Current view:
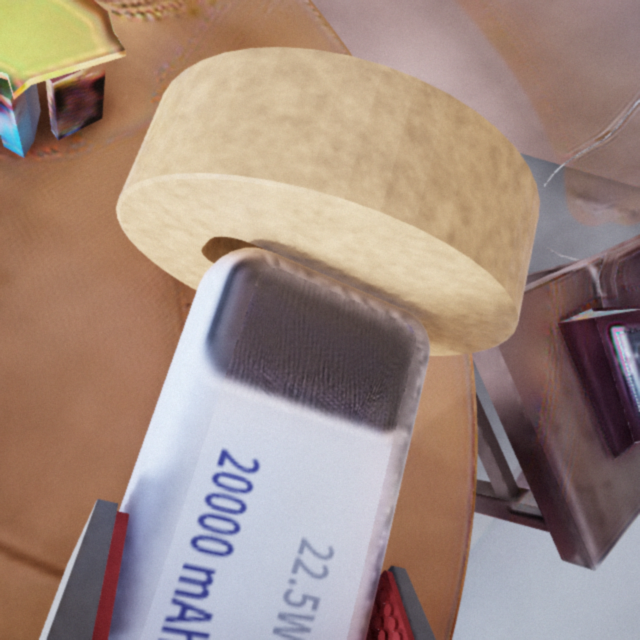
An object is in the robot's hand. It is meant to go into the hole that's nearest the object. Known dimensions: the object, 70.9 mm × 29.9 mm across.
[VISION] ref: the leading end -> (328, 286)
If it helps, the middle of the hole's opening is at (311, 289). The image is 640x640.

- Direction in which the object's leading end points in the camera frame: [0.27, -0.93, 0.26]
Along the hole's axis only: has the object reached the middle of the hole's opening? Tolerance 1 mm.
Yes
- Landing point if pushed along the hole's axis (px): (328, 283)
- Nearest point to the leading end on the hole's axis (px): (311, 292)
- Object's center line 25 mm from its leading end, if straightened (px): (304, 364)
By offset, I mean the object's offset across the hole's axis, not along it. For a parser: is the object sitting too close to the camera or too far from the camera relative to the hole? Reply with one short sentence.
It is too close to the camera.
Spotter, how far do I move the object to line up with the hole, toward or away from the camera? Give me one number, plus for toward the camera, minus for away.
-10.3 mm
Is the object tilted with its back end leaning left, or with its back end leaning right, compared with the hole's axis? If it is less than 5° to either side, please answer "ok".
ok
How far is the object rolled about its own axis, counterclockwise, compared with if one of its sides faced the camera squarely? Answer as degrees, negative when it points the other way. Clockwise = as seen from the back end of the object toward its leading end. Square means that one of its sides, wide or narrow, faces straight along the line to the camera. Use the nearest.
-22
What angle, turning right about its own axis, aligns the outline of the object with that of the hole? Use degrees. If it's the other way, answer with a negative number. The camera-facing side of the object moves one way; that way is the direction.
0
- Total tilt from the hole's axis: 1°
